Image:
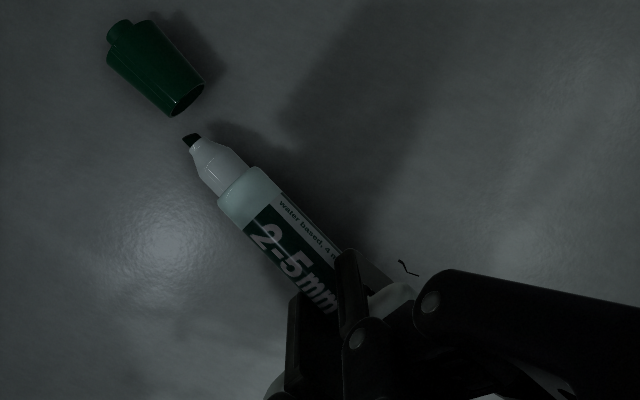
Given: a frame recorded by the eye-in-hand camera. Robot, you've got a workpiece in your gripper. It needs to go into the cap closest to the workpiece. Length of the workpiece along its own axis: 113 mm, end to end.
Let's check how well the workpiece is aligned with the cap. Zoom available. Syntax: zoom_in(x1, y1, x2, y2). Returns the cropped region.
zoom_in(110, 50, 270, 210)
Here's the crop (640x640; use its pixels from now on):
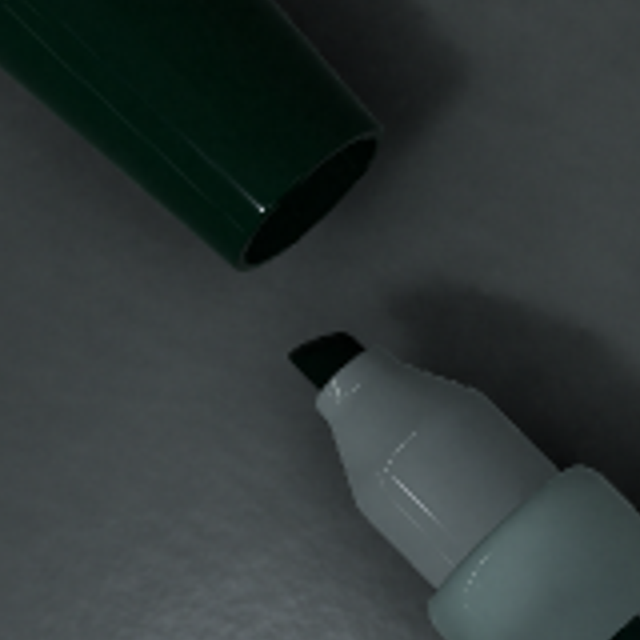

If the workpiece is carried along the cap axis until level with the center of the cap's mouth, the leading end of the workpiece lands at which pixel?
[240, 280]

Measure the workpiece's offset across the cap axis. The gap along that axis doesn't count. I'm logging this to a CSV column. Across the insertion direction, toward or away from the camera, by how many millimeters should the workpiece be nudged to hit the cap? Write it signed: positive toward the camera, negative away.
2.7

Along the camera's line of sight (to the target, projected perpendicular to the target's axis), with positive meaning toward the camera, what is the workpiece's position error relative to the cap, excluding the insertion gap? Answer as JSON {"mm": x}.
{"mm": -2.7}

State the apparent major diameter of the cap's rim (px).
178 px

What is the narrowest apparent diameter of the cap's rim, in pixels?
40 px

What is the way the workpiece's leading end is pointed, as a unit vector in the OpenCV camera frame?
[-0.70, -0.72, -0.04]

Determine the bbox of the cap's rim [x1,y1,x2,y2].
[245, 137, 376, 263]

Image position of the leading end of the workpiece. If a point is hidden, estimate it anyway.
[300, 339]

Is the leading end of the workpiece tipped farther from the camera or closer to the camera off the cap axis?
Farther

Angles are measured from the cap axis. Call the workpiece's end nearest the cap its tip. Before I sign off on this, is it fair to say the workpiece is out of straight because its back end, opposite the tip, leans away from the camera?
No

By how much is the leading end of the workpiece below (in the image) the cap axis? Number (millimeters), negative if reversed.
8.1

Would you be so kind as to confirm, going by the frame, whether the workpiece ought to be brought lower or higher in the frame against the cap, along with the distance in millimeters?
Higher, 8.1 mm

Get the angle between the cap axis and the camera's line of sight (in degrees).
78°

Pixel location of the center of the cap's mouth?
[311, 201]

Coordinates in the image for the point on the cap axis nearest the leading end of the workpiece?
[372, 261]
